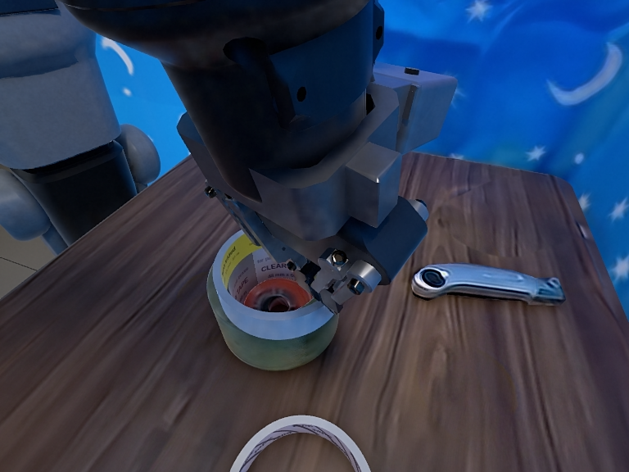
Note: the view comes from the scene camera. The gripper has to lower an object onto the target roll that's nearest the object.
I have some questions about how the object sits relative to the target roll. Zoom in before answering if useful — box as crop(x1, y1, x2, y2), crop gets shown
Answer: crop(140, 182, 430, 472)
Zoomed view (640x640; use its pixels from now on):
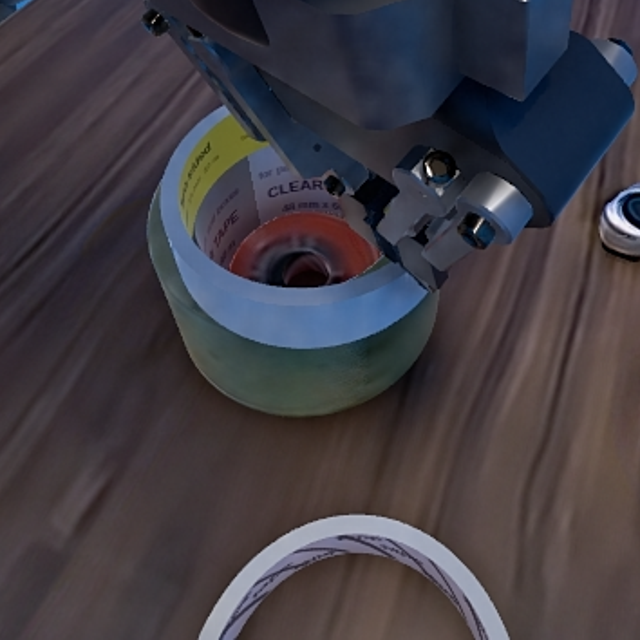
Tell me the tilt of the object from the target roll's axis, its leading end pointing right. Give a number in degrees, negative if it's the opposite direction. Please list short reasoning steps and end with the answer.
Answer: Leading end at (314, 221)
20 mm back along its center line: (311, 183)
If it were straight, that would be at (311, 183)
The difference has a component of 0.0 px right
At about 3.07 px/mm, that's 0.0 / 3.07 = 0.0 mm
Its back end leans asin(0.0 / 20) = 0° that way
Final answer: 0
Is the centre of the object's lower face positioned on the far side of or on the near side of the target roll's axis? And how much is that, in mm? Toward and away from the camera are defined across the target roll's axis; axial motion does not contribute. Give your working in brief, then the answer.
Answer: Leading end at (314, 221), target roll at (300, 199)
Gap along the axis ≈ 15.9 mm
Pushed straight on, it lands at (317, 248)
Its miss has a component of 50.2 px to the near side
Scale that way ≈ 2.12 px/mm
Offset = 50.2 / 2.12 = 23.7 mm
Final answer: 23.7 mm to the near side
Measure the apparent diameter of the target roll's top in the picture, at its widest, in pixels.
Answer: 302
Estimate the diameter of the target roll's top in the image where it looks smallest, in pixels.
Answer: 232
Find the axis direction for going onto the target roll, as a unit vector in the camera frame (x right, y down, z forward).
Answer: [-0.01, 0.72, 0.69]
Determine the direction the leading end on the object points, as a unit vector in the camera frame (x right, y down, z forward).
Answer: [-0.01, 0.72, 0.69]
